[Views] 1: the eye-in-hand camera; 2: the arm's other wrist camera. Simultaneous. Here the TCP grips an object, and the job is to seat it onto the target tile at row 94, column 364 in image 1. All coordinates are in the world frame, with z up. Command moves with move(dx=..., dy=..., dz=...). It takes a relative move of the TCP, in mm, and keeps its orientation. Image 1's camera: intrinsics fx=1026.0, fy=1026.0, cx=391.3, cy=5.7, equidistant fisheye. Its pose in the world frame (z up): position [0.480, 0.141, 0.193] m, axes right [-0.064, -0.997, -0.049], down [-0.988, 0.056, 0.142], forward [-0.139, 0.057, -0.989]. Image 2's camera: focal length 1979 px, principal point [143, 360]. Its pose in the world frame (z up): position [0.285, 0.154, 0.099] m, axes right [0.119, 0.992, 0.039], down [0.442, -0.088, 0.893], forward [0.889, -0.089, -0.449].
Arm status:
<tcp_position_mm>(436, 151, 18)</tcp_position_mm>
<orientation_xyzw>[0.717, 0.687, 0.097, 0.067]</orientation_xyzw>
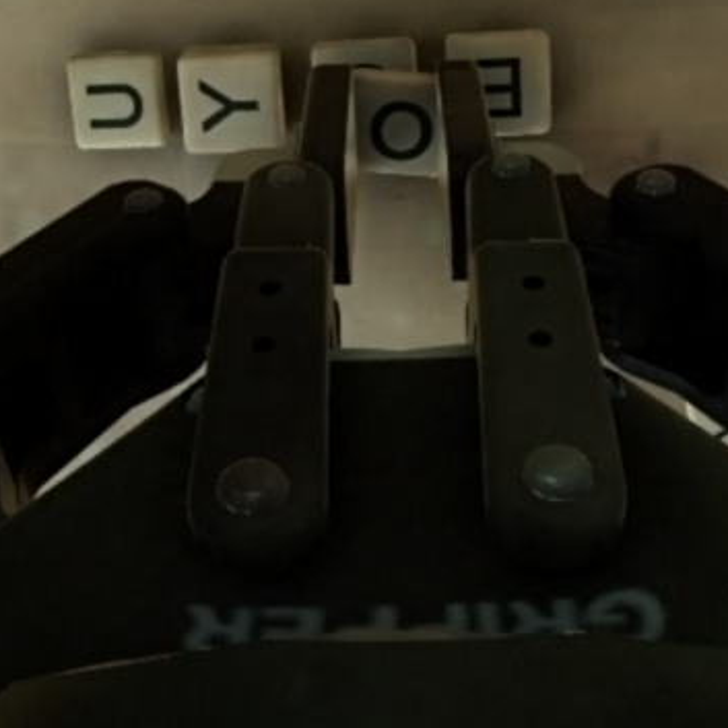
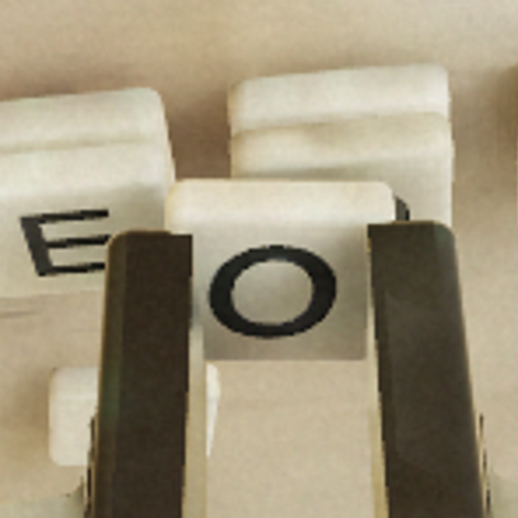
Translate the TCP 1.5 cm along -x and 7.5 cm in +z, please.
move(dx=-15, dy=0, dz=75)
